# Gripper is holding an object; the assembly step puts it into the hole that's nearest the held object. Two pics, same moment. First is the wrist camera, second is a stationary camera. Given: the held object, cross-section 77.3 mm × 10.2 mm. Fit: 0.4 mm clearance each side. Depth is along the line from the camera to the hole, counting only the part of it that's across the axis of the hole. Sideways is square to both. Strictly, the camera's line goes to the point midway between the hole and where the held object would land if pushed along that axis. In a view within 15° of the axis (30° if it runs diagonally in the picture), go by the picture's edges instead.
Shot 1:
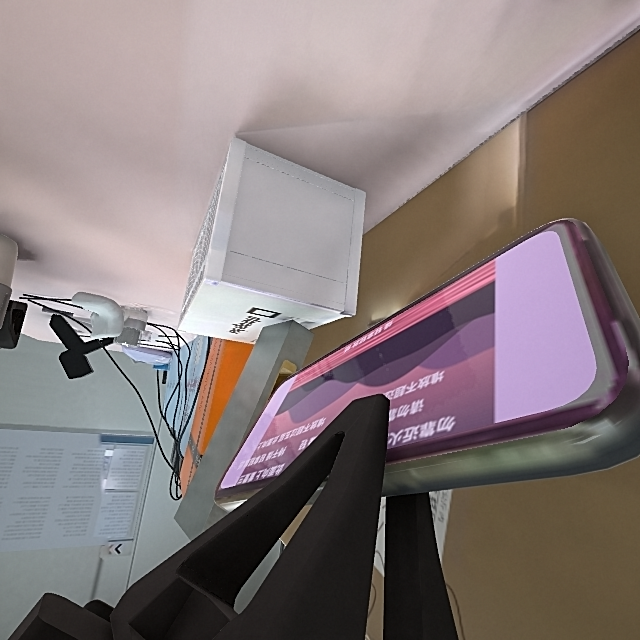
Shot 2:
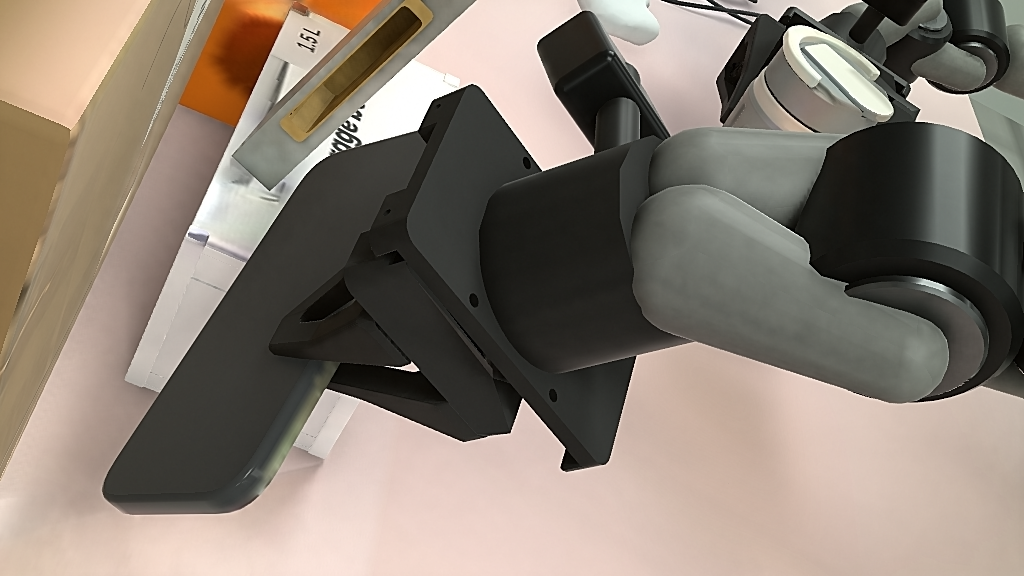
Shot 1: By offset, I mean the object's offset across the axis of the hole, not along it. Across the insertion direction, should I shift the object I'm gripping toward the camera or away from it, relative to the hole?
I should shift it away from the camera.

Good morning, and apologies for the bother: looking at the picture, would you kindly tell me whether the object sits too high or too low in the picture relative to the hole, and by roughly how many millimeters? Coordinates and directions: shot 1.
Too low, by 11.9 mm

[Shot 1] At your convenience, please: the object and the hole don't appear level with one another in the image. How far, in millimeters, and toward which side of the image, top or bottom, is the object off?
Toward the bottom, 11.9 mm

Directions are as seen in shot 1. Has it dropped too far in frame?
Yes

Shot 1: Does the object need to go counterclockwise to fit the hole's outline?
Yes

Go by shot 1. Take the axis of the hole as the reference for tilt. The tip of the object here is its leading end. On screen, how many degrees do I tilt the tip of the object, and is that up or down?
18°, up

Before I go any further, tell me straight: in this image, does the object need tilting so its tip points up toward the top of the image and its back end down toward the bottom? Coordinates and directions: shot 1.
Yes
